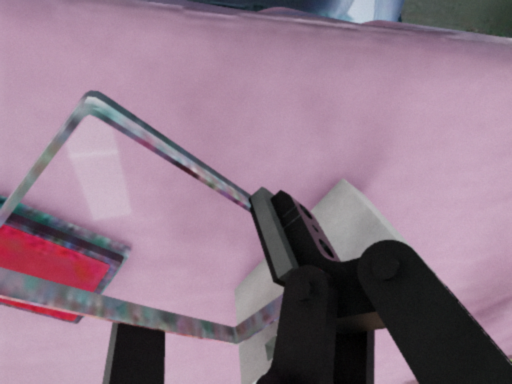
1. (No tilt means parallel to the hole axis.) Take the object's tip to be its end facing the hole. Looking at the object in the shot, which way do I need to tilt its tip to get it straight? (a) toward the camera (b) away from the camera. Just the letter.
a

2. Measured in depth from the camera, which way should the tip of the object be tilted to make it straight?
Toward the camera

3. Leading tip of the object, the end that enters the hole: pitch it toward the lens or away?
Toward the lens

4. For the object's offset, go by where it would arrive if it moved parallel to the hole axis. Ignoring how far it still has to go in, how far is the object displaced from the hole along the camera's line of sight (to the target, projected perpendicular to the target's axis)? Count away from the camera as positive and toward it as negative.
+3.2 mm
